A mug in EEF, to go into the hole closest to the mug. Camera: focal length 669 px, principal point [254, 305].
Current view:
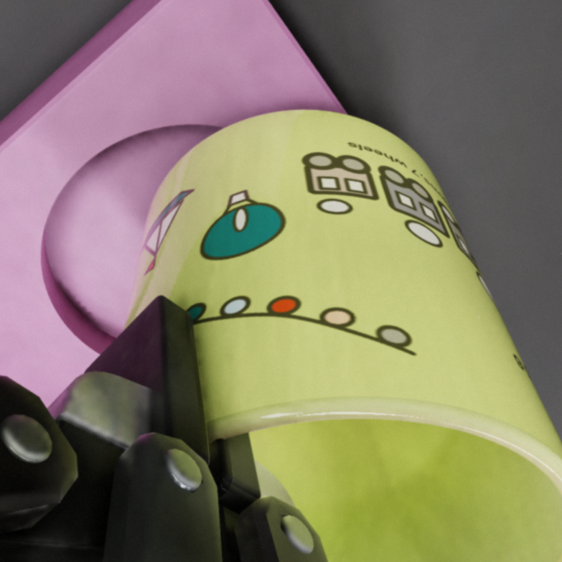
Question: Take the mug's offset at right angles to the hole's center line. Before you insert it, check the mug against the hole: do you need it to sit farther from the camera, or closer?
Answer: Farther
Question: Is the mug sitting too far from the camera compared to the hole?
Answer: No
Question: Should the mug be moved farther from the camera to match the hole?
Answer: Yes
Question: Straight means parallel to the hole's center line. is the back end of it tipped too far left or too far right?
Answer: left
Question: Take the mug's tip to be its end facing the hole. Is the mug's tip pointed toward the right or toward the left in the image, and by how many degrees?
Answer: Toward the right, 9°
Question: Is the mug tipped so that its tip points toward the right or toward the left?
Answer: Its tip points toward the right.
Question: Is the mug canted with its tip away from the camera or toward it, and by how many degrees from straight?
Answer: Tip toward the camera, 3°
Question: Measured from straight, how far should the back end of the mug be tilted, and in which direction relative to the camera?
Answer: 3°, toward the camera
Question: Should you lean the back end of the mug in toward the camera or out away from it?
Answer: toward
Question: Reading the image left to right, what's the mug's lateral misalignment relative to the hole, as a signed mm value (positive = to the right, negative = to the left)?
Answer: +29.9 mm
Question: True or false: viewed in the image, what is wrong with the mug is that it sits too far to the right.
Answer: True
